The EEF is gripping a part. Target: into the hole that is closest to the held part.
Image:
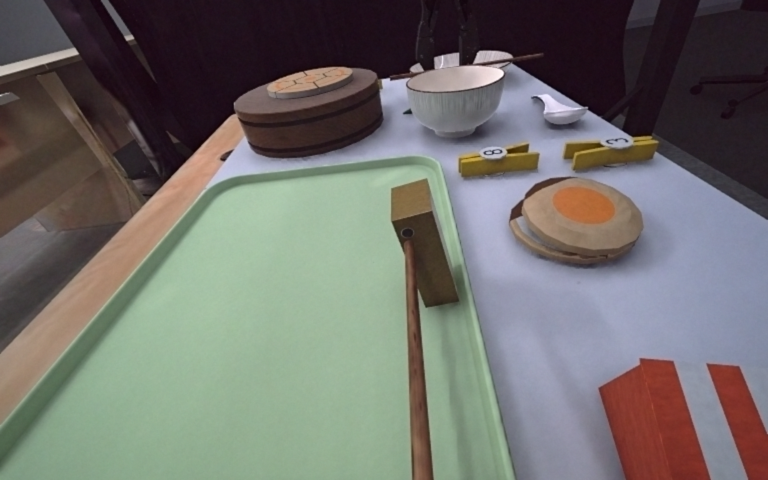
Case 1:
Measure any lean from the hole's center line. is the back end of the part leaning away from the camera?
no

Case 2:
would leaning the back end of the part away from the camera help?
yes

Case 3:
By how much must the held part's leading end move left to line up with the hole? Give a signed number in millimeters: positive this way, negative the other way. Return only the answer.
0.5

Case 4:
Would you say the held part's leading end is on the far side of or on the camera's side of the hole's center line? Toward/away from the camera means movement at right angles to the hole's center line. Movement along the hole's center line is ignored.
far side

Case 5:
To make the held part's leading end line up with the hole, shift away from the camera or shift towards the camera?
towards
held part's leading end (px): [409, 243]
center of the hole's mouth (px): [407, 233]
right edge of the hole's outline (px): [413, 232]
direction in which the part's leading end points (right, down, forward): [0.03, -0.57, 0.82]
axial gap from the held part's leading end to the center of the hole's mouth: 1.5 mm
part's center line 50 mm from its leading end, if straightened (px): [413, 318]
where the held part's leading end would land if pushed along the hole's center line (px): [409, 241]
